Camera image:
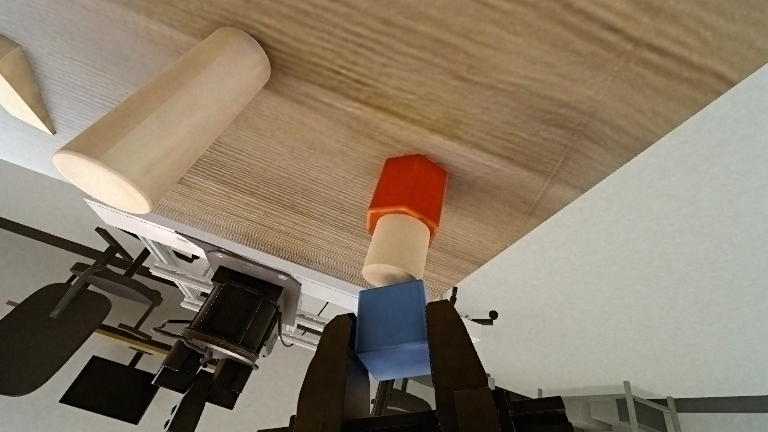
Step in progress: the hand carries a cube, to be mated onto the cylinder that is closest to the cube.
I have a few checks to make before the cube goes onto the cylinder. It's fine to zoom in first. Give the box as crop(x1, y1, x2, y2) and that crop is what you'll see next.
crop(330, 260, 480, 410)
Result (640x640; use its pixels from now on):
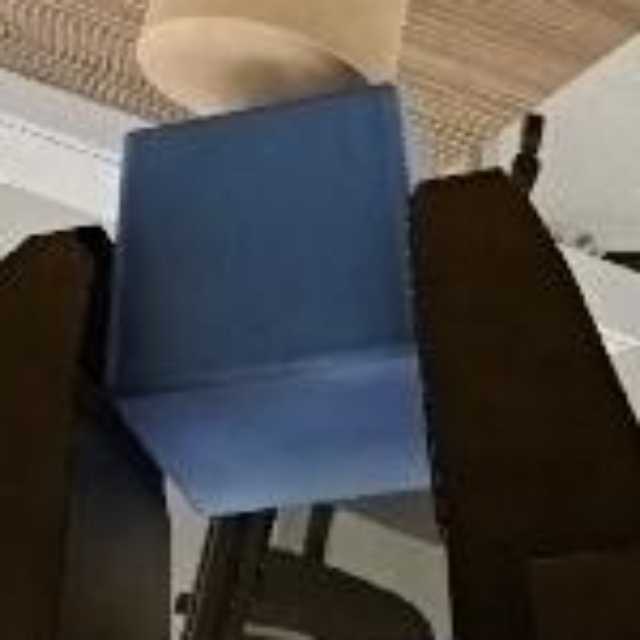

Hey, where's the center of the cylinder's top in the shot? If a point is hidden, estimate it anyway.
(258, 87)

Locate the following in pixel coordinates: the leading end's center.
(290, 177)

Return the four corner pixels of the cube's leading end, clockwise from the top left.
(119, 128), (395, 75), (449, 223), (201, 265)

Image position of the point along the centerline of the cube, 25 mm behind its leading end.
(300, 403)

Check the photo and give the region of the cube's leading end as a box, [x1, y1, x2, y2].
[119, 75, 449, 265]

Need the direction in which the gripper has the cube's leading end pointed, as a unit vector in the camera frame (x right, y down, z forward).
[0.00, -0.65, 0.76]

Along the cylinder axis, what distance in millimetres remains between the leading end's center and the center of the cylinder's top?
8.2 mm

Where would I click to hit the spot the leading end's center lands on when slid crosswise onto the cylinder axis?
(241, 155)

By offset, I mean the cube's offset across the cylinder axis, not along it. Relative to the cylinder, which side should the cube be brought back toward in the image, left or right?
Left

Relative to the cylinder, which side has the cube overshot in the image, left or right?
Right

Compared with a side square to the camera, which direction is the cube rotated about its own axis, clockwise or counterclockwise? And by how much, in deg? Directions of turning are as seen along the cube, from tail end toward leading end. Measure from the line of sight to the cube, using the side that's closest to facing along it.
counterclockwise, 14 degrees

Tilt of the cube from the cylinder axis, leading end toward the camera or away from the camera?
away

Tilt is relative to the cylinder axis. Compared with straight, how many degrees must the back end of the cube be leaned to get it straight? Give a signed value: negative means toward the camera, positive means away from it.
+15°

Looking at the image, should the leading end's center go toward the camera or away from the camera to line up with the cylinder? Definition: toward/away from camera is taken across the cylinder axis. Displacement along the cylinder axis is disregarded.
toward

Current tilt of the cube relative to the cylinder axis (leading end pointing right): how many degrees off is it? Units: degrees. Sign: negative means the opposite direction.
-13

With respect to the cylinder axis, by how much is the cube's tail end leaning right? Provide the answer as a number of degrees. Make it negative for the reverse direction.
13

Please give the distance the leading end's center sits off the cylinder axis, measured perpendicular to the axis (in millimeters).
6.3 mm
